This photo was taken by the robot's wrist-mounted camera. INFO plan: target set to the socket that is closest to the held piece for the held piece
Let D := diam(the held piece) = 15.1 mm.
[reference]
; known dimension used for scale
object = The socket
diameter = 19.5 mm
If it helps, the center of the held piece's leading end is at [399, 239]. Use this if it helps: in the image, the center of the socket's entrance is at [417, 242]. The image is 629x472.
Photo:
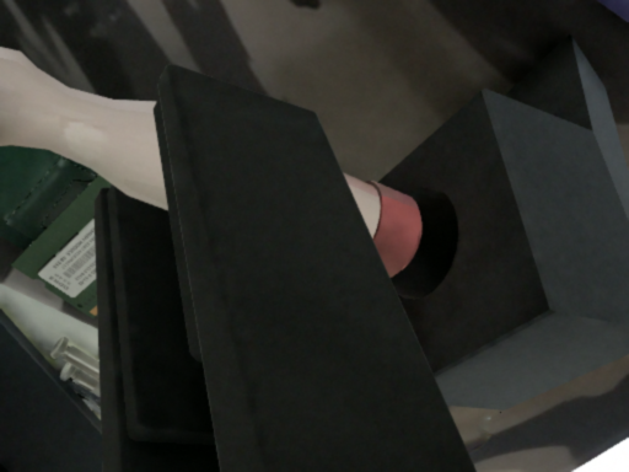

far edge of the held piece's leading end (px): [376, 234]
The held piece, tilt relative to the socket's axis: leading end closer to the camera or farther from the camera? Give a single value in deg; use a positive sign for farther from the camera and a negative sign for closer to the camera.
-5.0
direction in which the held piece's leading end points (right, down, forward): [0.85, 0.28, 0.45]
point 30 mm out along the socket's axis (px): [266, 207]
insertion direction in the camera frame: [0.83, 0.18, 0.53]
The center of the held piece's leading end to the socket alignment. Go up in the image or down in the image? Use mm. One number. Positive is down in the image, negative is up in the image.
0
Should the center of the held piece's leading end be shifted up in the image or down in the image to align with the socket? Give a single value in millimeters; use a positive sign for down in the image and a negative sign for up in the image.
0
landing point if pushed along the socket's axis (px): [416, 243]
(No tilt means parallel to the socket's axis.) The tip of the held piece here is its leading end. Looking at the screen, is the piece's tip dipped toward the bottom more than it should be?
Yes
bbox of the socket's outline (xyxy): [381, 186, 458, 299]
